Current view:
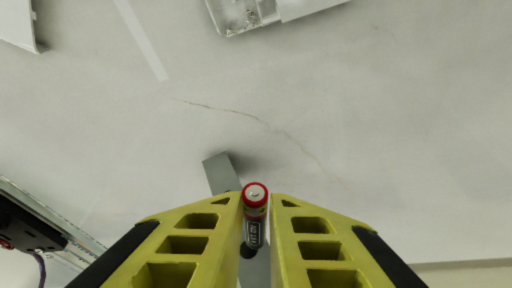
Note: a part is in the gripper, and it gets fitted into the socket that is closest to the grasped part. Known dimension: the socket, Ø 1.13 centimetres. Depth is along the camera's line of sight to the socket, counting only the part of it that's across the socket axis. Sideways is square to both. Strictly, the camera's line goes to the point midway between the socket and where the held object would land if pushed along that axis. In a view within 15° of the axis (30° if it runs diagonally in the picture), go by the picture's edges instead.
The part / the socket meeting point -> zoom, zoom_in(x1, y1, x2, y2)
zoom_in(200, 178, 310, 288)
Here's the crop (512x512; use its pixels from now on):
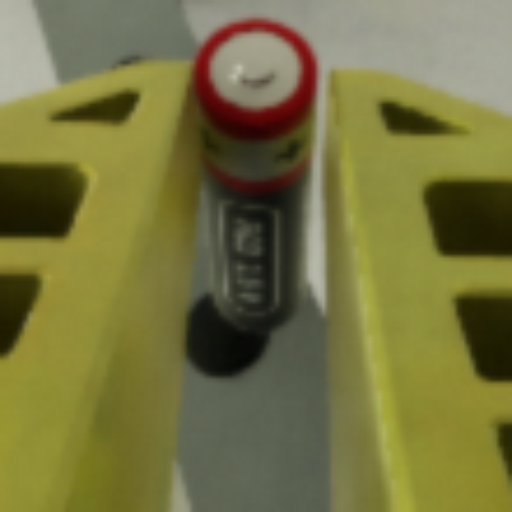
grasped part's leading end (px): (259, 287)
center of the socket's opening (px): (226, 330)
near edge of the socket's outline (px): (247, 369)
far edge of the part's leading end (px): (237, 246)
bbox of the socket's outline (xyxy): [182, 285, 271, 377]
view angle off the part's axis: 22°
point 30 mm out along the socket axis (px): (149, 198)
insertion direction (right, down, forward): [0.25, 0.74, 0.63]
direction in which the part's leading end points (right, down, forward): [0.01, 0.69, 0.72]
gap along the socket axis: 15.8 mm
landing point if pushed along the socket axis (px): (292, 352)
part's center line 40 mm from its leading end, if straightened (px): (142, 62)
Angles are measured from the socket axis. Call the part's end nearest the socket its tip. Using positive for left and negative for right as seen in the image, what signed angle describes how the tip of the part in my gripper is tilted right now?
10°
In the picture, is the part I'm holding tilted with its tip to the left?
Yes
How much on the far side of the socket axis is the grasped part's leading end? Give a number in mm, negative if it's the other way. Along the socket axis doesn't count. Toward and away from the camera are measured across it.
-7.0
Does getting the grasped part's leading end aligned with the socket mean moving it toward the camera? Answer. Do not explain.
no
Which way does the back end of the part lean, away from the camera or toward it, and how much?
Toward the camera, 12 degrees.
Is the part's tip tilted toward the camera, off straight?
No.
